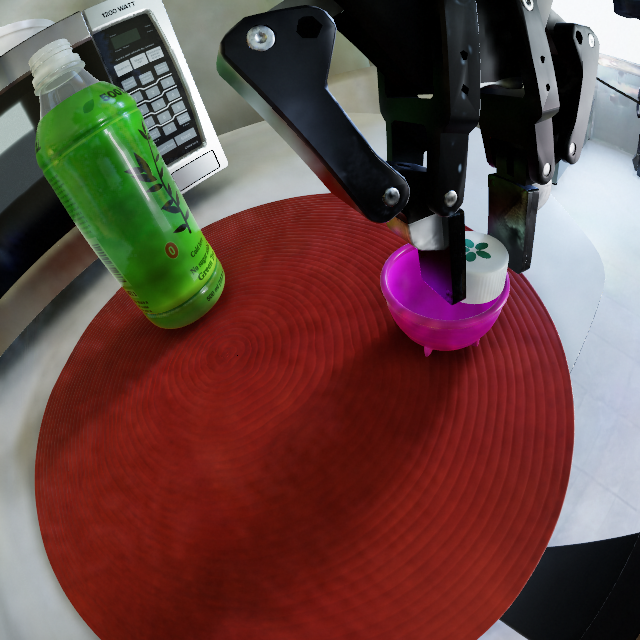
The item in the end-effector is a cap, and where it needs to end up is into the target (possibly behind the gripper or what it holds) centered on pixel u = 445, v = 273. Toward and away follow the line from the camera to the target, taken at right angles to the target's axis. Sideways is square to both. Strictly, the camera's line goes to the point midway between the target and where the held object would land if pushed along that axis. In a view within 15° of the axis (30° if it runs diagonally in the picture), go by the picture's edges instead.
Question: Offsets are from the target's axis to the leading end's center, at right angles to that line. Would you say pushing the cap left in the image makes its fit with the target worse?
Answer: No
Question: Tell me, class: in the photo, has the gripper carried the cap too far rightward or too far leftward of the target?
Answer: It has carried it too far rightward.
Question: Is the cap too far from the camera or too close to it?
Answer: Too close to the camera, by 5.0 mm.
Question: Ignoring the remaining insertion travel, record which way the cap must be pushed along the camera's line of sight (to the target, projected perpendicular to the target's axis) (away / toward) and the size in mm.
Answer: Away, 5.0 mm
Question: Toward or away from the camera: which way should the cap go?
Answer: Away from the camera
